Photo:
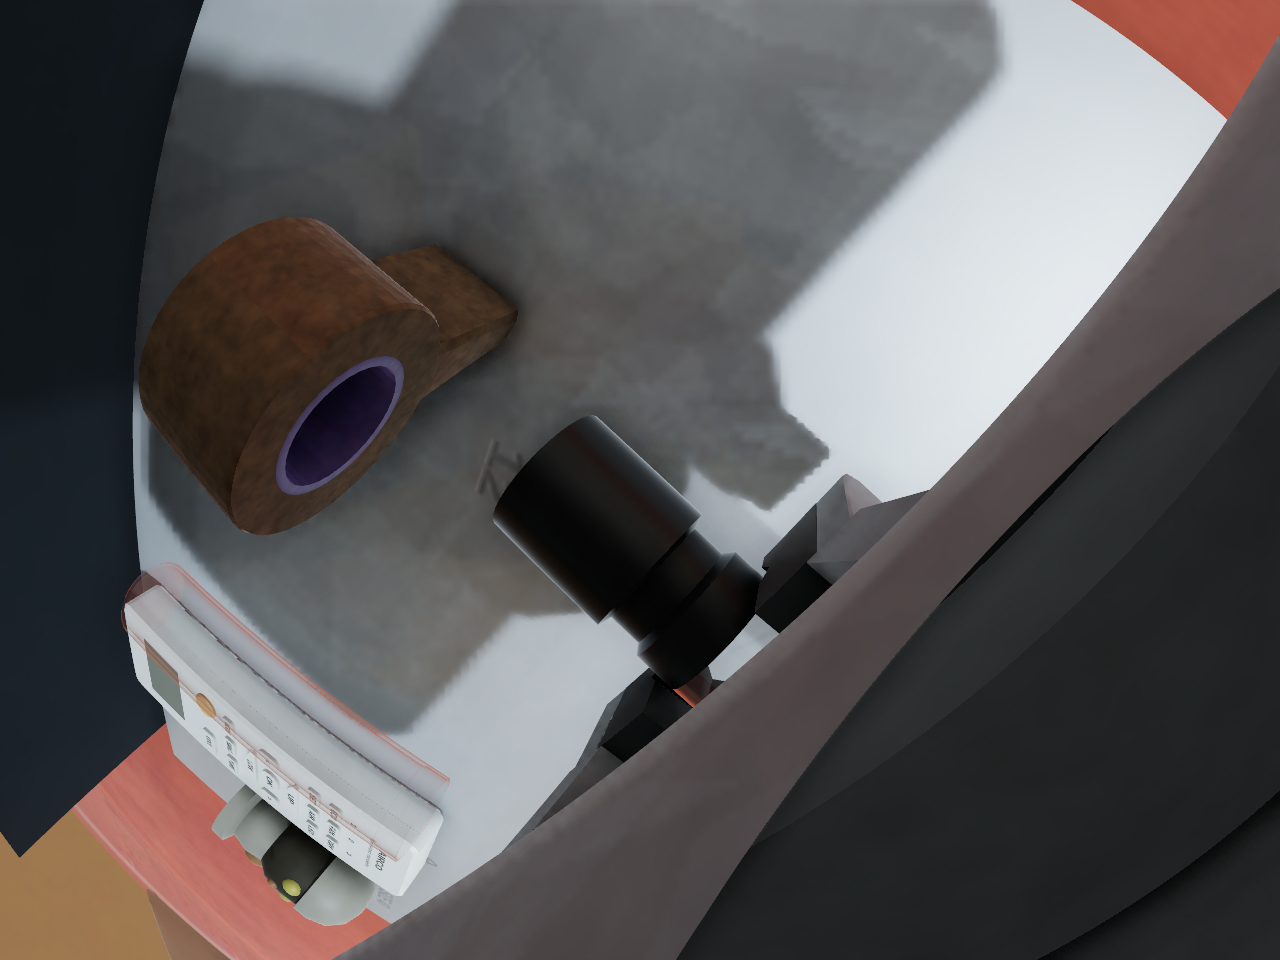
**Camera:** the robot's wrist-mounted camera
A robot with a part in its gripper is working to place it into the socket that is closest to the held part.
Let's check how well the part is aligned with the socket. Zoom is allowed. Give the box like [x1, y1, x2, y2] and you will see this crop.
[90, 0, 820, 730]
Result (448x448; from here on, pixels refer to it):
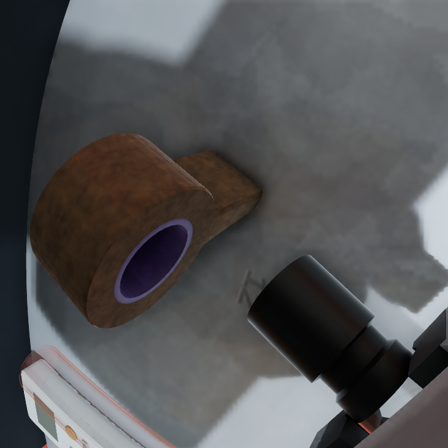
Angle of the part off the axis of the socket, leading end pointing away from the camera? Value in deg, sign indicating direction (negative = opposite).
6
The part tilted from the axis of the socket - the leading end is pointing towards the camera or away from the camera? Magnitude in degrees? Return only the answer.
away, 6 deg
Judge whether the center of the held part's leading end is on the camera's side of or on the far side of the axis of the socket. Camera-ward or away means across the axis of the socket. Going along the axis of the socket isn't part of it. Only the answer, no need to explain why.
far side
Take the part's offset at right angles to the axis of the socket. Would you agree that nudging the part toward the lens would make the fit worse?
No
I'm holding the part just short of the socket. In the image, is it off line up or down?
up
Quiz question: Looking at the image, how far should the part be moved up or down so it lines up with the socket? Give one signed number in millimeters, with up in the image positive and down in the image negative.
-13 mm
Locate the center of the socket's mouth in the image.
x=154, y=262
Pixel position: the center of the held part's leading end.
x=280, y=288
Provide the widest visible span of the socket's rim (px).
92 px
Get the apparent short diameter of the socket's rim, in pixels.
38 px
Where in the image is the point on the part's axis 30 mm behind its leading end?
x=387, y=390
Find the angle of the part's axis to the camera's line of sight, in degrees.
76 deg
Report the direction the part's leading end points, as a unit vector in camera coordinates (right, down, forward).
[-0.73, -0.68, 0.12]
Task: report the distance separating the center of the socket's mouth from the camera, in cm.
8.4 cm
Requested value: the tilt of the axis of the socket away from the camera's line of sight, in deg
66 deg
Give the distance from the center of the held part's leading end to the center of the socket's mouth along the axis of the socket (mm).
24 mm
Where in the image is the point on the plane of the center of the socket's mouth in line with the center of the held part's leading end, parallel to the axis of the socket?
x=199, y=219
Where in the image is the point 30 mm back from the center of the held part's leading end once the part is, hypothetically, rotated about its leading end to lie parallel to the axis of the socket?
x=391, y=381
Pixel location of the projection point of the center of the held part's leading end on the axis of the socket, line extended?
x=236, y=337
